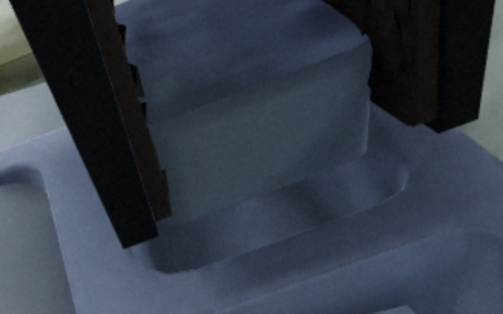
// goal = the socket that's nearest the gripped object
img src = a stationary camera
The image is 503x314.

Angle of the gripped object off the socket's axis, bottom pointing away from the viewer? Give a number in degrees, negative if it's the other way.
2
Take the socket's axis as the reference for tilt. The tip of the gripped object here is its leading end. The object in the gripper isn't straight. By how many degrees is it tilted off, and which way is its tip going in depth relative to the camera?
2°, tip away from the camera
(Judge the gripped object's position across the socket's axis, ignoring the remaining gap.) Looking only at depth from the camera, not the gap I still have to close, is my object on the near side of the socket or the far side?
It's on the far side.
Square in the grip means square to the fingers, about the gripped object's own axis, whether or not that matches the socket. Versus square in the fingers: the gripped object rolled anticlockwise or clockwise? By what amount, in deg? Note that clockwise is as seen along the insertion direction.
Anticlockwise, 1 degree
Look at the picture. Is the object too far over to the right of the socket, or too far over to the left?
left
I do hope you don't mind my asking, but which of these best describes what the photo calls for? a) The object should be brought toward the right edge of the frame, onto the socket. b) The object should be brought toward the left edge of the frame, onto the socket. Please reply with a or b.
a
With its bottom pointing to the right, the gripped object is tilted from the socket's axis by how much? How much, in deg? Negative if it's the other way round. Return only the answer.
-1
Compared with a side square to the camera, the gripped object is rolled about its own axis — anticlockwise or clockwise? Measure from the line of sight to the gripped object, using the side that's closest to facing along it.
Anticlockwise
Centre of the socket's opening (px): (233, 157)
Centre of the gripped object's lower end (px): (222, 134)
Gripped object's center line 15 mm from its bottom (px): (207, 41)
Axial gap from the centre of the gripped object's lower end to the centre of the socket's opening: 3.5 mm
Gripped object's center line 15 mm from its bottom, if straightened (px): (205, 39)
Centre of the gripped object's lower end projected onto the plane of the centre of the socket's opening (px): (225, 153)
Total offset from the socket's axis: 1.6 mm
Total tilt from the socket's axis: 3 degrees
